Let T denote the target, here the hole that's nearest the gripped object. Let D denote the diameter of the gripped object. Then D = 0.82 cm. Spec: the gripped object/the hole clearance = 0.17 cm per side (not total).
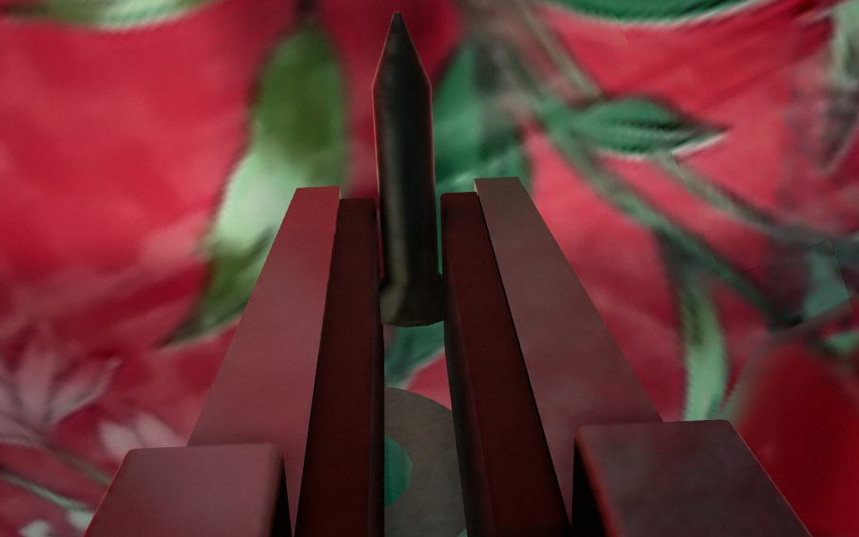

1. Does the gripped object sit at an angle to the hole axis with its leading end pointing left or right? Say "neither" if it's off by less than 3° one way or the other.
neither
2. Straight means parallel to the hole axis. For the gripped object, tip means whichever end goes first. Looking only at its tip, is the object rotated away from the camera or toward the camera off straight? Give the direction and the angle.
Toward the camera, 8°
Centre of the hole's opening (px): x=352, y=471
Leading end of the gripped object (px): x=412, y=304
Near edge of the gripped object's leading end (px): x=416, y=327
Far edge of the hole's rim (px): x=350, y=429
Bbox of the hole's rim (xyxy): [291, 430, 412, 516]
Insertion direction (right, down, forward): [0.05, 0.83, 0.55]
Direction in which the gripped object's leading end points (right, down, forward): [0.06, 0.90, 0.42]
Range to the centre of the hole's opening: 9.5 cm
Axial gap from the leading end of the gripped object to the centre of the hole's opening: 18.8 mm
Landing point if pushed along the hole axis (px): x=420, y=467
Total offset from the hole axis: 6.5 mm
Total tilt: 8°
